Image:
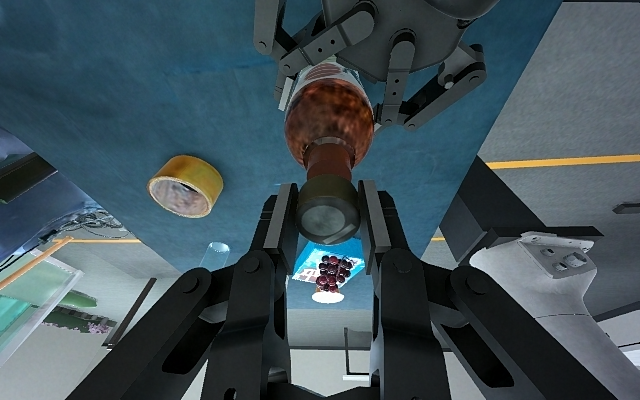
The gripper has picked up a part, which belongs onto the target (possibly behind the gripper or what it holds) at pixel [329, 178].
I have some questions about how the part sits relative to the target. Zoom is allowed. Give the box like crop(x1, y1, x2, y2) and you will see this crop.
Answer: crop(250, 130, 370, 250)
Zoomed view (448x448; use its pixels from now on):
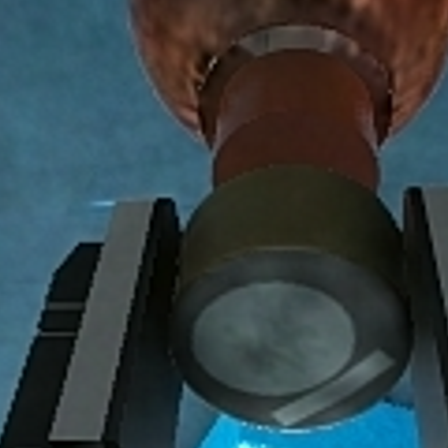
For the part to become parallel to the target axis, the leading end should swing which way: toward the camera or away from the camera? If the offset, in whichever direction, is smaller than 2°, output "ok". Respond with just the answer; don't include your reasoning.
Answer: Toward
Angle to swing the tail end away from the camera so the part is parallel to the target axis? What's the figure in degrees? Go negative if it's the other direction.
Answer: +10
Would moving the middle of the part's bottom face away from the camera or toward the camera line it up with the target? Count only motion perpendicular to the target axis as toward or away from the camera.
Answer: Toward
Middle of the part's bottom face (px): (291, 263)
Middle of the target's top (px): (295, 180)
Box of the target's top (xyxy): [211, 109, 380, 241]
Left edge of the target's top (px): (210, 182)
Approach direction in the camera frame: [0.03, -0.71, 0.71]
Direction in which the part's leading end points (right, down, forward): [0.04, -0.57, 0.82]
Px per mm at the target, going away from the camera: 5.3
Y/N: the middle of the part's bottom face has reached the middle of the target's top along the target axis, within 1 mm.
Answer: No
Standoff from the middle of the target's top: 14.7 mm
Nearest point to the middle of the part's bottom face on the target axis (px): (295, 250)
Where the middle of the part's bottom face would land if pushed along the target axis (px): (291, 194)
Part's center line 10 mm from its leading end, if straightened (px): (291, 318)
